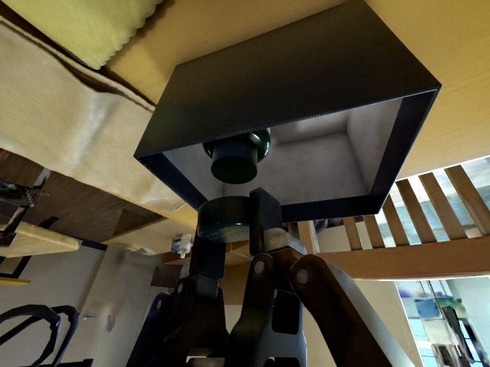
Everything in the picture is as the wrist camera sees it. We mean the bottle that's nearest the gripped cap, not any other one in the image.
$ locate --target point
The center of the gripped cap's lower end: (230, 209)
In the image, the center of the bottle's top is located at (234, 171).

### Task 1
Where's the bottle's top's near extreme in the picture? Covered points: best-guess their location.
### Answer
(235, 155)
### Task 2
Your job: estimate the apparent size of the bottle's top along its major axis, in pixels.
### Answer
47
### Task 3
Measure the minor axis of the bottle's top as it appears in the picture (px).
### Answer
28
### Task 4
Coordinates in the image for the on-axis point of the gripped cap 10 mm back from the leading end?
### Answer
(231, 225)
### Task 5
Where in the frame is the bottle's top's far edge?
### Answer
(232, 184)
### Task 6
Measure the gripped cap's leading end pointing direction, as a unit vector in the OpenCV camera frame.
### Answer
[-0.11, -0.86, 0.49]
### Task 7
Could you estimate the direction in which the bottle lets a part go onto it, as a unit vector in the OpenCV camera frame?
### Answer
[0.04, -0.83, 0.56]
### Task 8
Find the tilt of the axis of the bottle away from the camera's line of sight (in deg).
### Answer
52.8
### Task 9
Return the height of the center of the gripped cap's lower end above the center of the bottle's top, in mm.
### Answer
25
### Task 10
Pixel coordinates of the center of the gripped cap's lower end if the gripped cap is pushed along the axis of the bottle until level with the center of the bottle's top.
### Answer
(233, 176)
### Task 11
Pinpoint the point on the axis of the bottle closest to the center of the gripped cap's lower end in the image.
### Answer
(231, 205)
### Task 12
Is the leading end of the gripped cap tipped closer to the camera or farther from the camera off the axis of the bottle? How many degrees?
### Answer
3.6° closer
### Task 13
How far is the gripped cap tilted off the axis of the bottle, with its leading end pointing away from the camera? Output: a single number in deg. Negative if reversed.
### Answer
-3.6
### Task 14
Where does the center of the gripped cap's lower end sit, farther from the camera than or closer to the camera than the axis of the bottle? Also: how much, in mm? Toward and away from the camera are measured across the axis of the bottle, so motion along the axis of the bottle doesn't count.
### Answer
5 mm farther
